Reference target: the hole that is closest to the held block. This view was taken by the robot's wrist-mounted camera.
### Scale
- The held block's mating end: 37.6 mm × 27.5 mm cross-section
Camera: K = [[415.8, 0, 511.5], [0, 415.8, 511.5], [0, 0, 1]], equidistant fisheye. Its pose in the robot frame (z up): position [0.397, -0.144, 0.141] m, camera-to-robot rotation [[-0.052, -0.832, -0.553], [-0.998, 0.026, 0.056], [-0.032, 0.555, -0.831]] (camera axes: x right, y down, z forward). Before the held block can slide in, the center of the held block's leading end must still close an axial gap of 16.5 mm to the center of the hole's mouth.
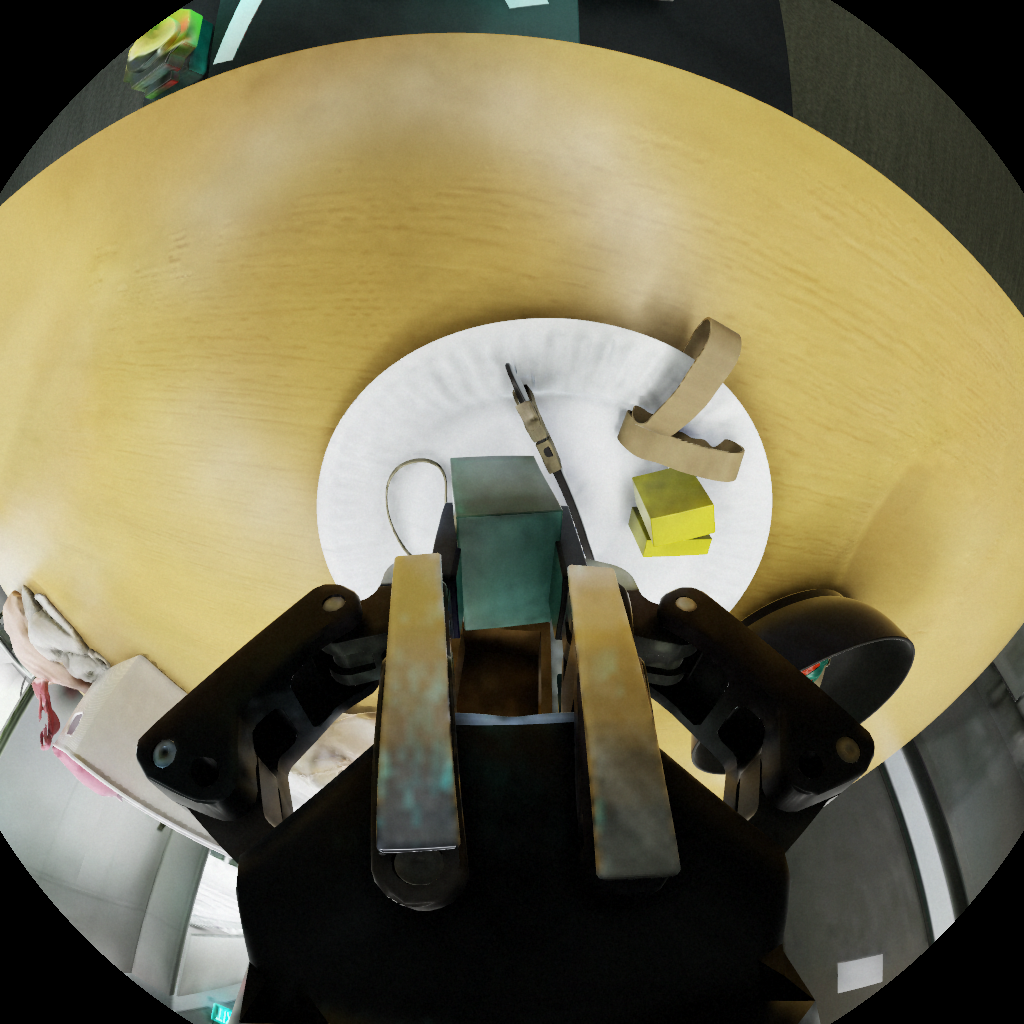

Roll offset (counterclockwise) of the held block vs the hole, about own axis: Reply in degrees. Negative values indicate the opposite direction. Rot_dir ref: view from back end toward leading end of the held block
12
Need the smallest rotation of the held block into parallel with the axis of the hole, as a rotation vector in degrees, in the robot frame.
[0, -4, 0]
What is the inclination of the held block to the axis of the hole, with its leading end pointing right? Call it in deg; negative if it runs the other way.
0
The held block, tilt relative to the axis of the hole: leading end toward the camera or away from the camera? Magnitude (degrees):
toward, 4°
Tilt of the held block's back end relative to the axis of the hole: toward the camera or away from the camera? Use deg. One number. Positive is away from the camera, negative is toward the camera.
4
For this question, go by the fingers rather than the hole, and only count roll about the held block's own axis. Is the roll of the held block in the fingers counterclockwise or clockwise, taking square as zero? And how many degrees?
counterclockwise, 8°
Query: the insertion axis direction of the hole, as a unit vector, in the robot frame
[-1.00, 0.07, 0.00]
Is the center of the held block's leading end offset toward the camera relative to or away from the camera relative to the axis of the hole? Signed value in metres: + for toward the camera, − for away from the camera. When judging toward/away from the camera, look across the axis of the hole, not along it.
-0.0224
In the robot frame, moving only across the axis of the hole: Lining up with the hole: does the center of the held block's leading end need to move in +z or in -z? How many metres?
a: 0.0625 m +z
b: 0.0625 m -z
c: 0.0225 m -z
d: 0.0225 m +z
d
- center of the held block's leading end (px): (499, 589)
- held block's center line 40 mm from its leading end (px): (500, 480)
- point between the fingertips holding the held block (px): (506, 531)
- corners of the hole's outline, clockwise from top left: (462, 626), (541, 630), (541, 725), (446, 720)
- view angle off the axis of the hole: 34°
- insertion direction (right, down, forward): [-0.02, 0.83, 0.56]
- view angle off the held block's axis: 50°
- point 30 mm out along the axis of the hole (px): (497, 611)
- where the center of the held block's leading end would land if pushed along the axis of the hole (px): (499, 622)
